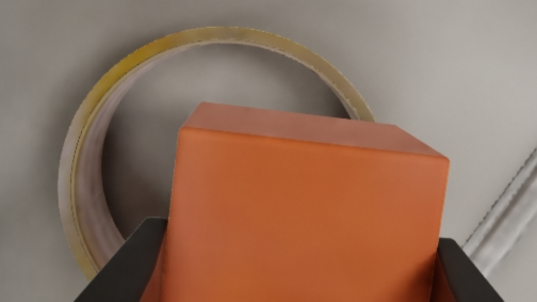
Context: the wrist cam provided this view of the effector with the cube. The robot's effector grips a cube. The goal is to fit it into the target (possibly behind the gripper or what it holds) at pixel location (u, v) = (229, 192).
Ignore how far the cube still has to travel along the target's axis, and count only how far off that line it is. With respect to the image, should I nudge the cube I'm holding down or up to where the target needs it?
up

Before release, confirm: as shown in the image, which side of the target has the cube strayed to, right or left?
Right

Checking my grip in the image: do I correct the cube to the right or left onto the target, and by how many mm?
Left, 15.0 mm
